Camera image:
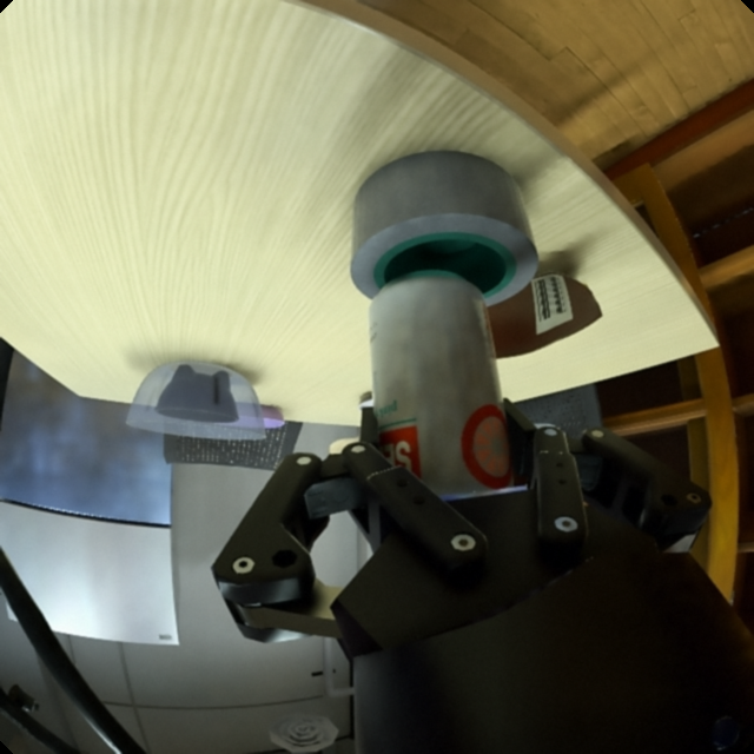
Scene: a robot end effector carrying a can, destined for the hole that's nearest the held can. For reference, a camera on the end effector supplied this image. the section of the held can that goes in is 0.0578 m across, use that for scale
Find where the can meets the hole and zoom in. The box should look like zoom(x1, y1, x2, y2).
zoom(190, 190, 600, 600)
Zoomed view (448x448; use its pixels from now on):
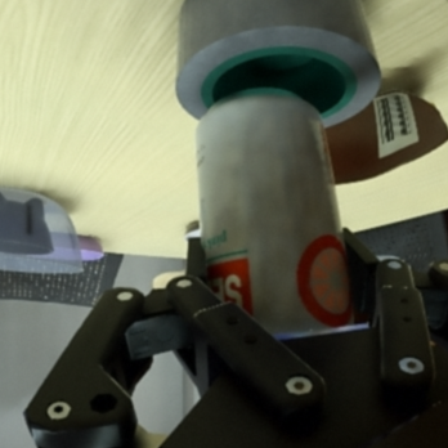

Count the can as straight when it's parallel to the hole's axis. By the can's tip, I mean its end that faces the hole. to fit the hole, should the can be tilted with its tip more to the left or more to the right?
right

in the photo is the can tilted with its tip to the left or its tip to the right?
left

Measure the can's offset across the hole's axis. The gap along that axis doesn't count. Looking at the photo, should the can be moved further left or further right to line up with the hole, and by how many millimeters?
Further right, 11.2 mm

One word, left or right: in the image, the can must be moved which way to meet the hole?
right
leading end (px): (256, 115)

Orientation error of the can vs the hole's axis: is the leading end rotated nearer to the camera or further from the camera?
further

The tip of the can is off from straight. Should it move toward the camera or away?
toward
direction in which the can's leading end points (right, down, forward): [-0.06, -0.95, 0.30]

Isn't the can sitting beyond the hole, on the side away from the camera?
Yes

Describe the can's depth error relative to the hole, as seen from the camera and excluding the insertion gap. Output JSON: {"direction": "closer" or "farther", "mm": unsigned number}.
{"direction": "farther", "mm": 4.5}
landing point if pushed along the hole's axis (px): (255, 100)
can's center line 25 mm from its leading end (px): (263, 165)
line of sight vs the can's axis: 60.6 deg
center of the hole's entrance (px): (279, 93)
